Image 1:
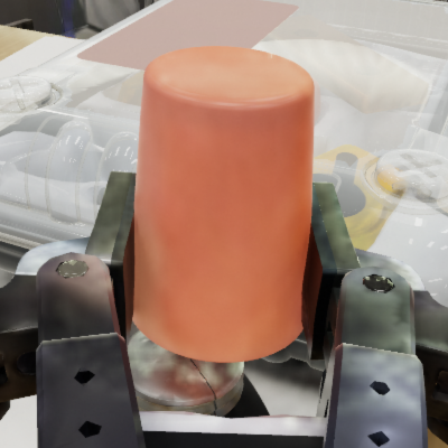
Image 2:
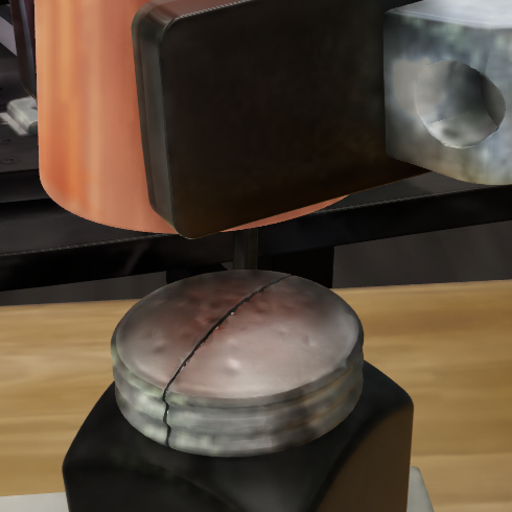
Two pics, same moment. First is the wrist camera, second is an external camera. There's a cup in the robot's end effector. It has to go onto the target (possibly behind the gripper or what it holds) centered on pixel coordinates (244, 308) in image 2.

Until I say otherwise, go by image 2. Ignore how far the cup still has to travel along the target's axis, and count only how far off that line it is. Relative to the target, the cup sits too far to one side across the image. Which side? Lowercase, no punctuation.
left
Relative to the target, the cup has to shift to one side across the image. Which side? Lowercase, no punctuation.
right
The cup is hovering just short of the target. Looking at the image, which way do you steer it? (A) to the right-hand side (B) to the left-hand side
A
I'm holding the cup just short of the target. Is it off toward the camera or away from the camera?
It's off away from the camera.
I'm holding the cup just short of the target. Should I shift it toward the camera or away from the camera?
I should shift it toward the camera.
